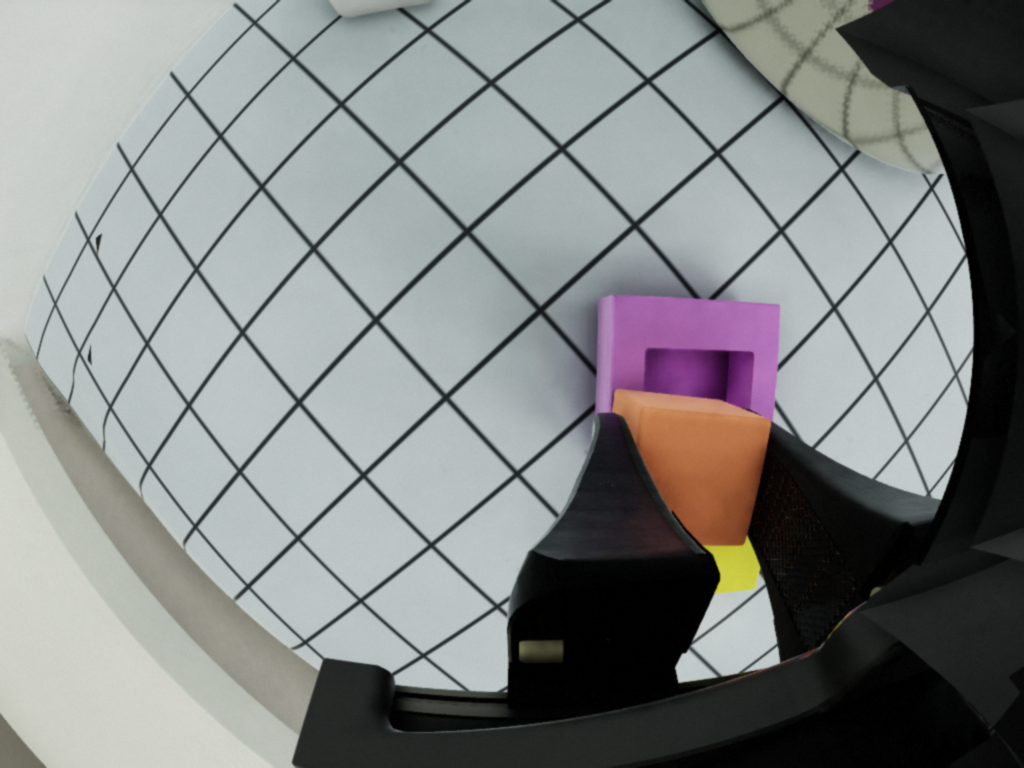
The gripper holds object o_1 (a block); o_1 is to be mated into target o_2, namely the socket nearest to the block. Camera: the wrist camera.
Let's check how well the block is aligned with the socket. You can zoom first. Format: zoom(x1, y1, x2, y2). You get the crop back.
zoom(500, 310, 830, 640)
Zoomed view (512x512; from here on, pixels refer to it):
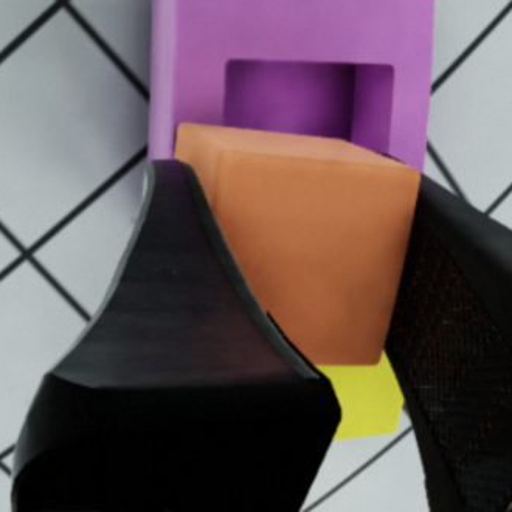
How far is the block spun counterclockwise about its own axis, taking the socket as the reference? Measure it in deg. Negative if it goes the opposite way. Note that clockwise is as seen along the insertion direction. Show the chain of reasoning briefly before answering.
Across its leading end, its midline runs from (236, 295) to (263, 130)
Matched to the socket, that would run from (243, 295) to (256, 129)
So it's rolled about 5° clockwise
So: -5
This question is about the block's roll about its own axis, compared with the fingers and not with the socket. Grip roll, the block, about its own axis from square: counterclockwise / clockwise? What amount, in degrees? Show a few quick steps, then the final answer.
Across its leading end, its midline runs from (236, 295) to (263, 130)
Square in the fingers, that would run from (245, 295) to (254, 129)
So it's rolled about 6° clockwise
So: Clockwise, 6°
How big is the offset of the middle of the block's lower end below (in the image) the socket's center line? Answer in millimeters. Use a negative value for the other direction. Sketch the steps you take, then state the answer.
Leading end at (250, 215), socket at (308, 150)
Gap along the axis ≈ 1.0 mm
Pushed straight in, it lands at (249, 213)
Its miss has a component of 62.5 px toward the bottom of the picture
Scale that way ≈ 4.98 px/mm
Offset = 62.5 / 4.98 = 12.6 mm
So: 12.6
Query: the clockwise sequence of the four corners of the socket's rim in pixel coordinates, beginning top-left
(225, 58), (394, 64), (379, 234), (215, 237)
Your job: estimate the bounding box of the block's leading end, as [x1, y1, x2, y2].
[153, 121, 343, 299]
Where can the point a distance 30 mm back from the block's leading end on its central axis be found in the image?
(302, 261)
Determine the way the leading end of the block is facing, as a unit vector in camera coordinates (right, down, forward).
[0.03, -0.11, 0.99]
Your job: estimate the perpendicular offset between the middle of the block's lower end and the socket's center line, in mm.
17.0 mm
